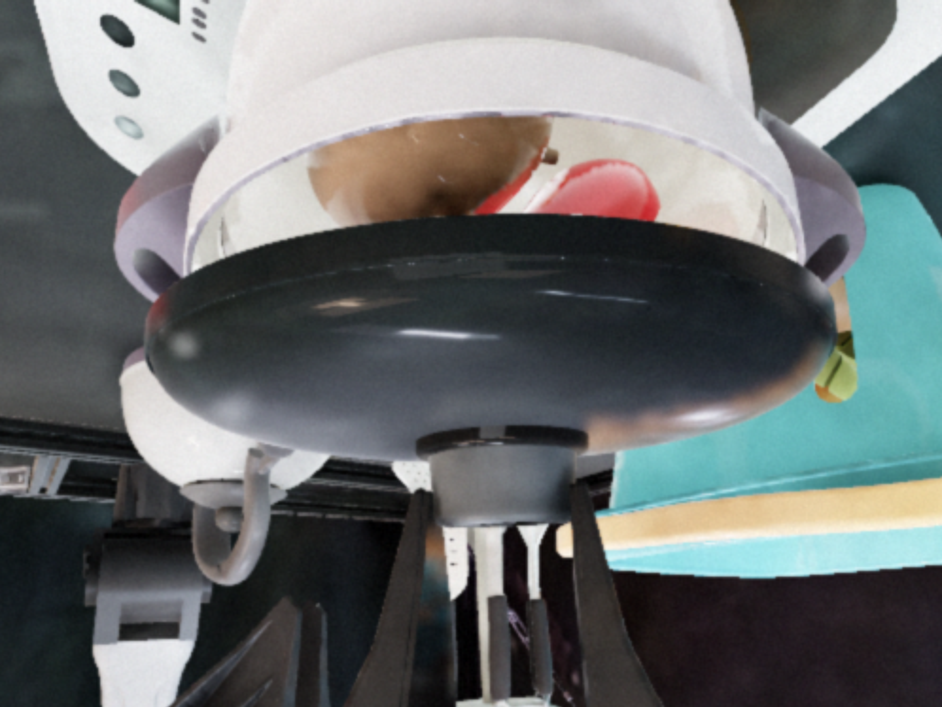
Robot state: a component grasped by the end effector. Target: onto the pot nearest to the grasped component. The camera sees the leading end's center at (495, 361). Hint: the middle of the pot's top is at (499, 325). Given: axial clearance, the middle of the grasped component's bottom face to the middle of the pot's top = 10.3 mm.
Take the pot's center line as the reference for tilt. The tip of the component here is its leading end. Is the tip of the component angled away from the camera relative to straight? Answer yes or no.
no
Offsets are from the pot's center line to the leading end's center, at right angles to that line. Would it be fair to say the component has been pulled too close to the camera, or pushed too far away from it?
pulled
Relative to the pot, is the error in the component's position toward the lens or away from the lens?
Toward the lens
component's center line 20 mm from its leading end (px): (499, 463)
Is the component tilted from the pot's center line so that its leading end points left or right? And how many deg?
0 degrees
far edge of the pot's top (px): (502, 415)
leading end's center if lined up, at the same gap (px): (501, 372)
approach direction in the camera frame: [-0.04, -0.97, 0.26]
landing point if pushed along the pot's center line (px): (493, 312)
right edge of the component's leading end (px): (798, 350)
